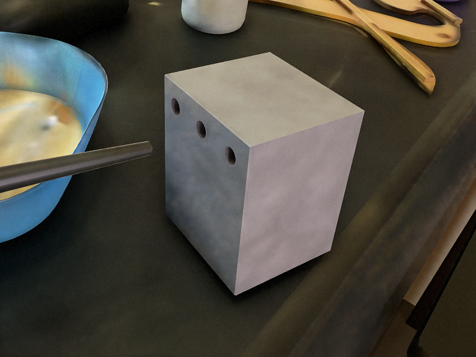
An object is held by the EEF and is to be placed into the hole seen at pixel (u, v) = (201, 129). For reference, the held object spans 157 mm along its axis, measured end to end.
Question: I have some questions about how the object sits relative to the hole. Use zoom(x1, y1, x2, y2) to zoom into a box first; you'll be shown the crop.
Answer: zoom(70, 30, 320, 280)
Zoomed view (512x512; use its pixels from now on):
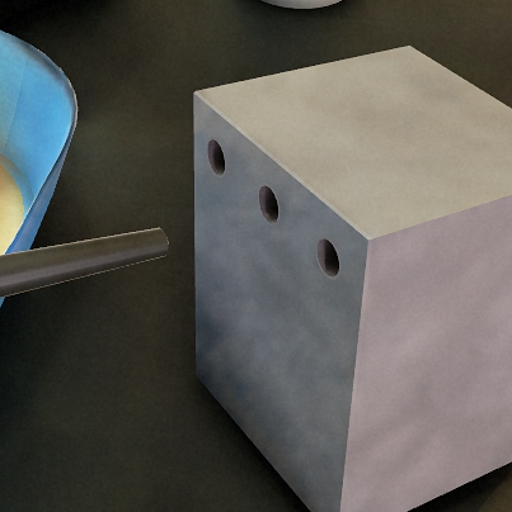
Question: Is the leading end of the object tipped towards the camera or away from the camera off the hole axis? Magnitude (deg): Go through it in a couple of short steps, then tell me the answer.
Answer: If it were straight, the object would be seen about 68° from end-on
It's seen about 65° from end-on
Its back end leans 68 - 65 = 3° towards the camera, so its leading end points away from the camera
Final answer: Away, 3 degrees
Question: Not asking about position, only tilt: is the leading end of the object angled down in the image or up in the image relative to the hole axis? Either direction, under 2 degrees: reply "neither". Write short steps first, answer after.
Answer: Leading end at (168, 240)
10 mm back along its center line: (100, 255)
If it were straight, that would be at (100, 260)
The difference has a component of 4.7 px up in the image
At about 7.57 px/mm, that's 4.7 / 7.57 = 0.6 mm
Its back end leans asin(0.6 / 10) = 3° that way, so its leading end points down in the image
Final answer: Down
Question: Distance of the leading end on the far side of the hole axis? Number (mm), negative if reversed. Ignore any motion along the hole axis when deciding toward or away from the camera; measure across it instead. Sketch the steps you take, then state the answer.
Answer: Leading end at (168, 240), hole at (268, 204)
Gap along the axis ≈ 20.4 mm
Pushed straight in, it lands at (293, 205)
Its miss has a component of 24.1 px towards the camera
Scale that way ≈ 3.12 px/mm
Offset = 24.1 / 3.12 = 7.7 mm
Final answer: -7.7
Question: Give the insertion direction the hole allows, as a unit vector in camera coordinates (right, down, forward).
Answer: [0.82, -0.29, 0.49]
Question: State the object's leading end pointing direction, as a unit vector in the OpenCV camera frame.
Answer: [0.81, -0.22, 0.55]
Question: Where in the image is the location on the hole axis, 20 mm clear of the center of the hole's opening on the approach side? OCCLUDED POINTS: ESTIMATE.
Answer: (149, 238)
